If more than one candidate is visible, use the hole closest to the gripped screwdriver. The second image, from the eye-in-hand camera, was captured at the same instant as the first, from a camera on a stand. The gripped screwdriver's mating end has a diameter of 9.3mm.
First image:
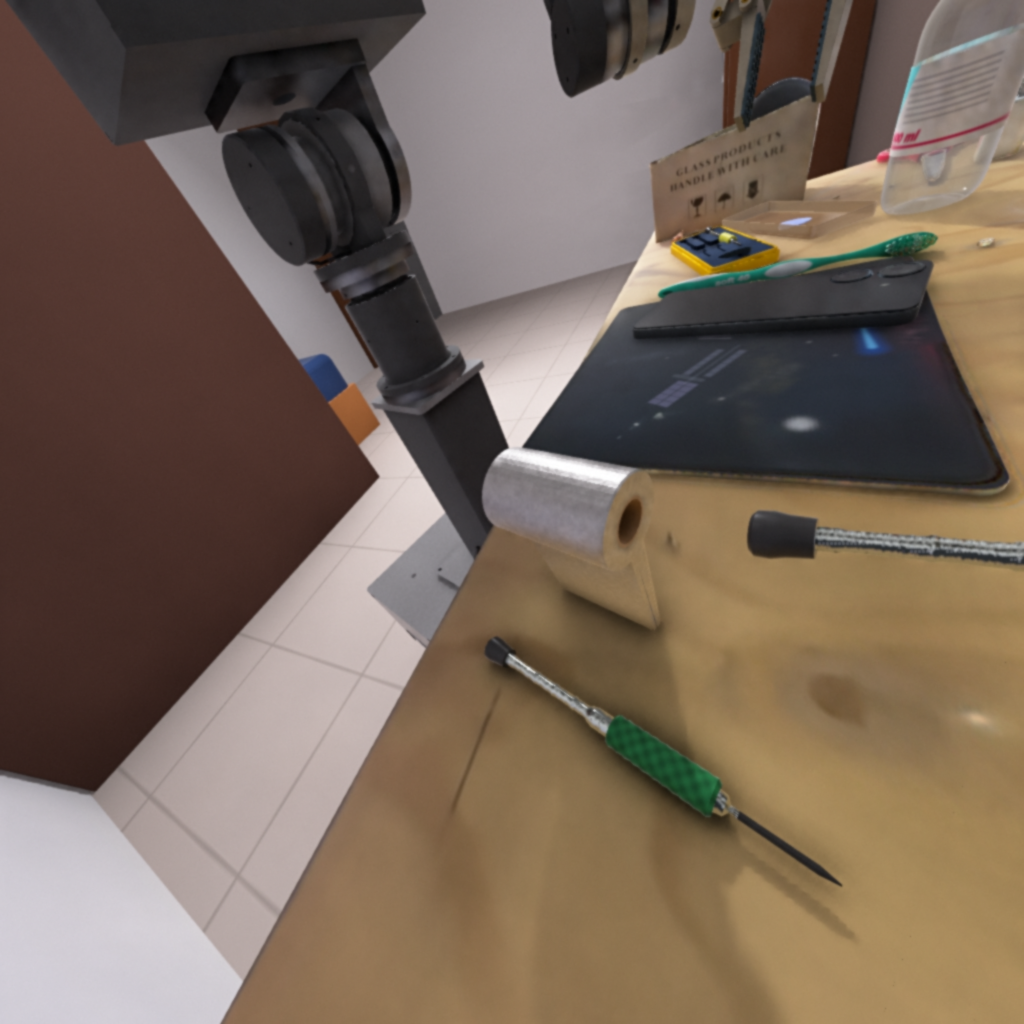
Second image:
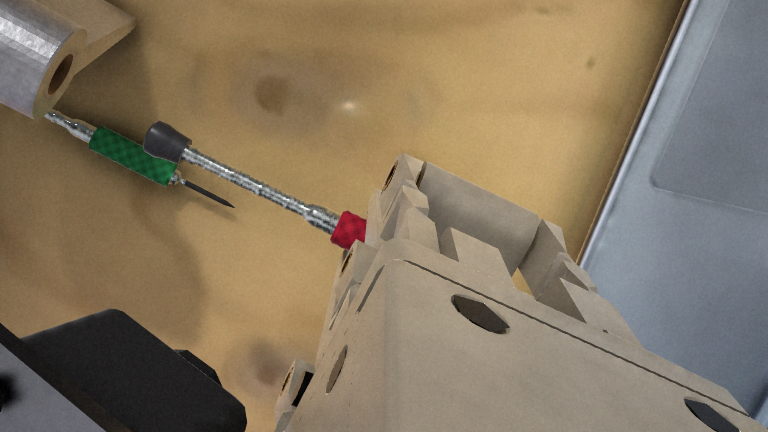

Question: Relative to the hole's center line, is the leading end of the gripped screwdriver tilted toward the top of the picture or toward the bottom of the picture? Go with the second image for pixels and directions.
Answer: Down
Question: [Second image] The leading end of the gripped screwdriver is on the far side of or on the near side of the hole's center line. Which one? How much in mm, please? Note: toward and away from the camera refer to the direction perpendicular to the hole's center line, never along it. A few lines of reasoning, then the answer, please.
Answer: The second image: leading end at (150, 135), hole at (60, 74)
The first image: leading end at (752, 533), hole at (630, 521)
Let g be the gap along the axis, d the offset away from the second image's camera, and s the offset downward in the second image
s ≈ 3.1 mm
In the second image it looks 25.0 mm out along the axis: 0.97 g + 0.22 d = 25.0
In the first image it looks -4.5 mm across the axis (down is positive): 0.85 d + 0.52 s = -4.5
Solving: g = 27.4 mm, d = -7.2 mm
=> Near side, 7.2 mm
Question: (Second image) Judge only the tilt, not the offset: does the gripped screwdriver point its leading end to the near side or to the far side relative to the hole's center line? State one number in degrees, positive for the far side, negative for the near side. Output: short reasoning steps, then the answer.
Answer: If it were straight, the gripped screwdriver would be seen about 85° from end-on
It's seen about 74° from end-on
Its back end leans 85 - 74 = 11° to the near side, so its leading end points to the far side
=> 11
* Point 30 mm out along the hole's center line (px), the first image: (764, 560)
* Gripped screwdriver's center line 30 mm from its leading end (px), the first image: (995, 554)
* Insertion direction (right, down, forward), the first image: [-0.72, -0.25, 0.64]
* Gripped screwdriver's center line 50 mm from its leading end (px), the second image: (323, 218)
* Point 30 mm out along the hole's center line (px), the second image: (167, 130)
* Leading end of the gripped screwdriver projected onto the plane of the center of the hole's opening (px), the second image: (48, 81)
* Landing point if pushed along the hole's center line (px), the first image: (625, 501)
